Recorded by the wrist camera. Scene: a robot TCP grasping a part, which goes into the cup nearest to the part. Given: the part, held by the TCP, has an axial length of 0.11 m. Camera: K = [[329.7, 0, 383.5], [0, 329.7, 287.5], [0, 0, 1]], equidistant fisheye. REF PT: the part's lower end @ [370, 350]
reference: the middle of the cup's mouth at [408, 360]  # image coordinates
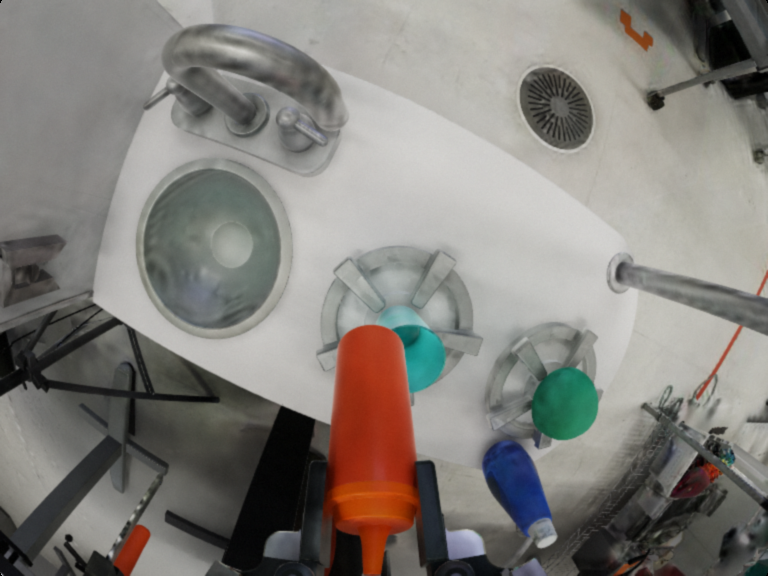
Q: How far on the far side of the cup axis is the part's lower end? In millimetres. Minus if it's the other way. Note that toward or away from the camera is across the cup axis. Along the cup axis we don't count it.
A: -24
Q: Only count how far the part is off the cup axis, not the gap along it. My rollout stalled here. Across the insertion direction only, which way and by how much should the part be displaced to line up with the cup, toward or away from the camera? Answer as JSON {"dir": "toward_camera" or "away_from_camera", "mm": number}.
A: {"dir": "away_from_camera", "mm": 24}
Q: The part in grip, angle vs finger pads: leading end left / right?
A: Left
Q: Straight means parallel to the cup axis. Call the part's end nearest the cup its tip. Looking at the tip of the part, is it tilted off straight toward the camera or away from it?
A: Toward
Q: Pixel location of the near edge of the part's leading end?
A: [363, 324]
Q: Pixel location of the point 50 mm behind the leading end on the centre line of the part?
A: [374, 426]
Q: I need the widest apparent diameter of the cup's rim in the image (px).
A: 72 px
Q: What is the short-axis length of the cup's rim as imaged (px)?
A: 64 px
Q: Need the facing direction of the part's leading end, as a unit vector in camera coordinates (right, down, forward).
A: [-0.07, -0.48, 0.87]
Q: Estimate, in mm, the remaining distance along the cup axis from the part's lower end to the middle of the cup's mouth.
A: 30 mm
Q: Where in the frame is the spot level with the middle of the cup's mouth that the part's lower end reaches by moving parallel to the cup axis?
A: [369, 331]
